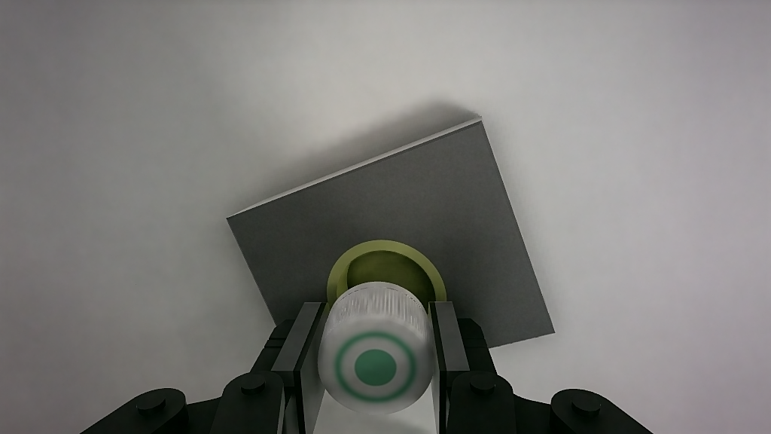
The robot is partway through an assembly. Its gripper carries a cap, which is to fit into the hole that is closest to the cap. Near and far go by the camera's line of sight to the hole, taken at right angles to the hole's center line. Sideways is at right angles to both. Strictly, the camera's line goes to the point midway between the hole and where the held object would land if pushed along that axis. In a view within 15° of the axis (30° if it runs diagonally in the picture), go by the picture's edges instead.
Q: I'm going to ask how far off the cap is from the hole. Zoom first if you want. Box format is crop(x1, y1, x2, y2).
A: crop(320, 224, 530, 434)
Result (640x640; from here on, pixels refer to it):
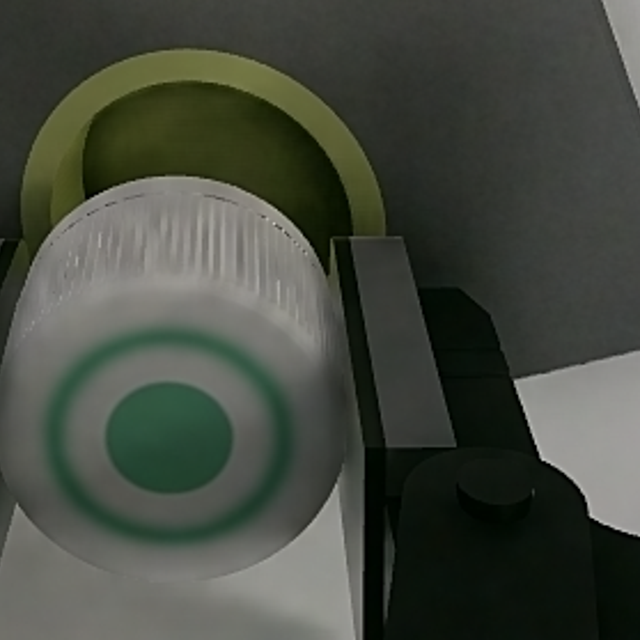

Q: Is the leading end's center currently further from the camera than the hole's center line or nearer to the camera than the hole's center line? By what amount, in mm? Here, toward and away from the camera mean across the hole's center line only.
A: 3.1 mm further

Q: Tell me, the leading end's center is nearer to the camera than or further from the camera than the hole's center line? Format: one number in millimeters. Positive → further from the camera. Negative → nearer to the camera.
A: 3.1

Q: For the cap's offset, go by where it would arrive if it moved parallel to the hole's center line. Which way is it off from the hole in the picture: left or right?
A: Right

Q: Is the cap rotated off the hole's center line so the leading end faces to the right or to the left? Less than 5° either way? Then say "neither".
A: Left

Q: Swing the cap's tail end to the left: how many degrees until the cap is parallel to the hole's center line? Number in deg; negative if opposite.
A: 10
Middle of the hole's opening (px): [198, 227]
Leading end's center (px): [176, 316]
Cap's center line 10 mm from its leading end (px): [172, 374]
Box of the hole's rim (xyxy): [52, 81, 352, 365]
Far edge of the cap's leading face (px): [121, 440]
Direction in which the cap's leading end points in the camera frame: [0.02, -0.29, 0.96]
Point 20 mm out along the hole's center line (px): [155, 320]
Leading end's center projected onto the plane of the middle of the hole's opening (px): [202, 258]
